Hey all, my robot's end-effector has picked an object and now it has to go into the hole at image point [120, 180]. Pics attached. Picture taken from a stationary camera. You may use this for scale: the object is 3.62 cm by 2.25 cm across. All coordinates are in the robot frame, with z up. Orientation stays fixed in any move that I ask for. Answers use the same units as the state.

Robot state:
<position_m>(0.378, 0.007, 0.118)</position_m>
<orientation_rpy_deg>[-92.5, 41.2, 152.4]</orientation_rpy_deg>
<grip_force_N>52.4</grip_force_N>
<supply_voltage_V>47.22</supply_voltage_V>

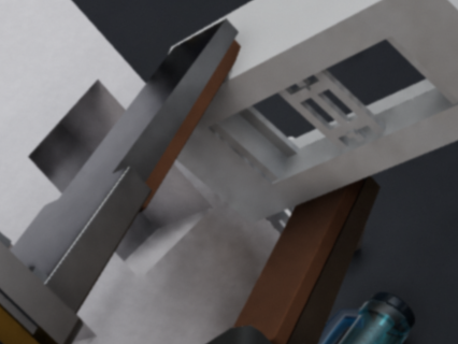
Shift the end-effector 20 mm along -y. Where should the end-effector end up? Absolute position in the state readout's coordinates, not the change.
(0.378, -0.013, 0.118)
